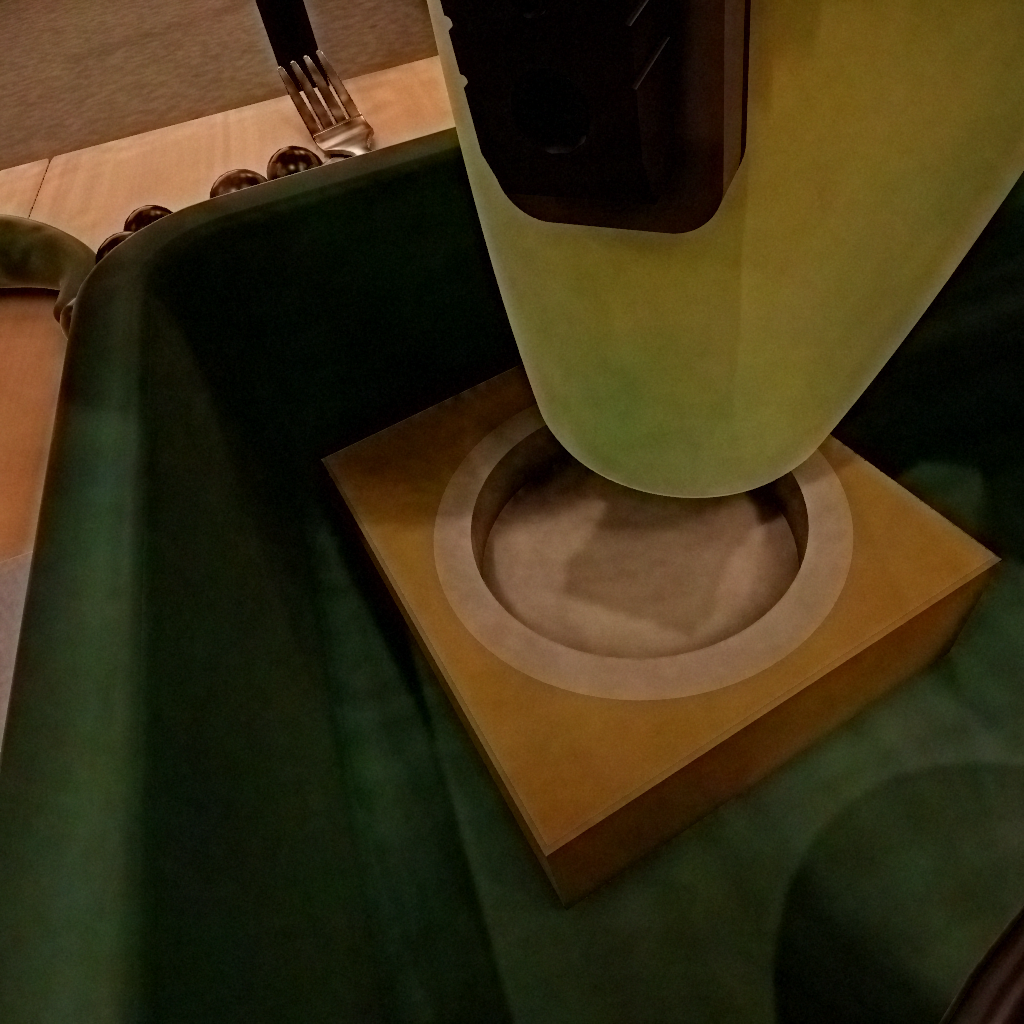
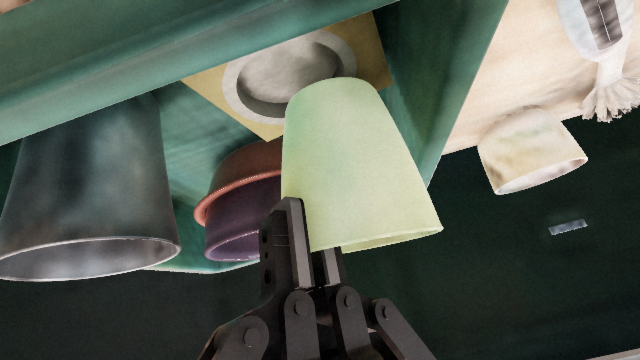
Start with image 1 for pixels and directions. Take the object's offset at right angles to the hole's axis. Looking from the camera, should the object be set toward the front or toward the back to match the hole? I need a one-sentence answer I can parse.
It should be set toward the front.
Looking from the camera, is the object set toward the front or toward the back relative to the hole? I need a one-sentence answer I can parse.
It is set toward the back.
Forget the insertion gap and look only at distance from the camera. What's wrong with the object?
Too far from the camera.
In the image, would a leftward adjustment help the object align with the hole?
Yes
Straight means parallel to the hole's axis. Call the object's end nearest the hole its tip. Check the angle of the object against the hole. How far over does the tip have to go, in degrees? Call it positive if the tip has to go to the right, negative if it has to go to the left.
+6°
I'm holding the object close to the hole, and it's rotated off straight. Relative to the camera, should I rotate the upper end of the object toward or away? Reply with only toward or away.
away
